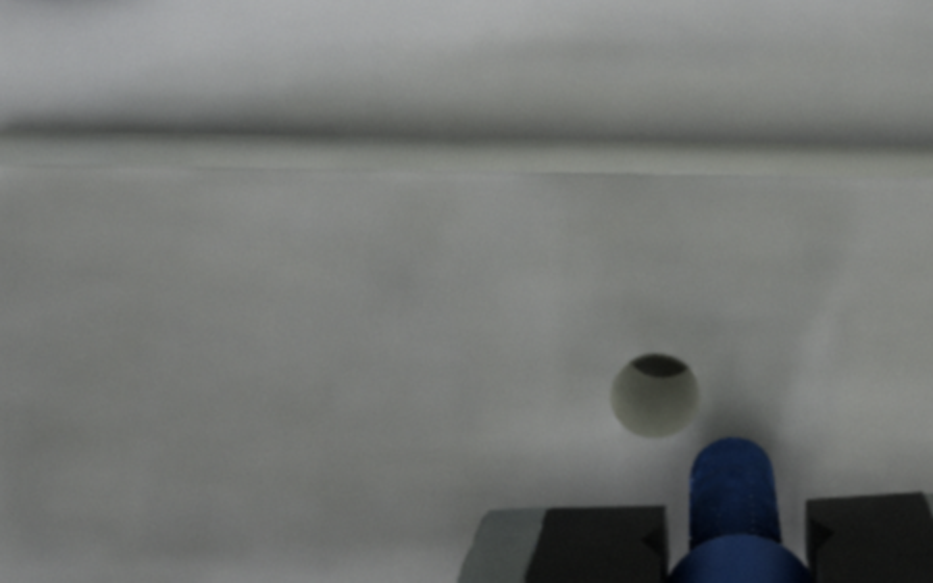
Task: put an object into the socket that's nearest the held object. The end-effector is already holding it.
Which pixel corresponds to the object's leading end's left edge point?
(689, 472)
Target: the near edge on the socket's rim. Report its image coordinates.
(656, 355)
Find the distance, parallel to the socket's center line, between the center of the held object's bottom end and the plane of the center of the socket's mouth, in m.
0.0029 m
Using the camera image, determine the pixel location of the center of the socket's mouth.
(655, 397)
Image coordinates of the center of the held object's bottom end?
(731, 472)
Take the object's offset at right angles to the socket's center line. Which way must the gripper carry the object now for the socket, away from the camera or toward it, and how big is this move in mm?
Toward the camera, 6.4 mm.
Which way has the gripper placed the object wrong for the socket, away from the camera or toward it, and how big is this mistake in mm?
Away from the camera, 6.4 mm.
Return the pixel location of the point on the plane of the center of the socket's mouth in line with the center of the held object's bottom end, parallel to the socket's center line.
(730, 457)
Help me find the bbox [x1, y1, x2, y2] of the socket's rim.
[611, 355, 699, 437]
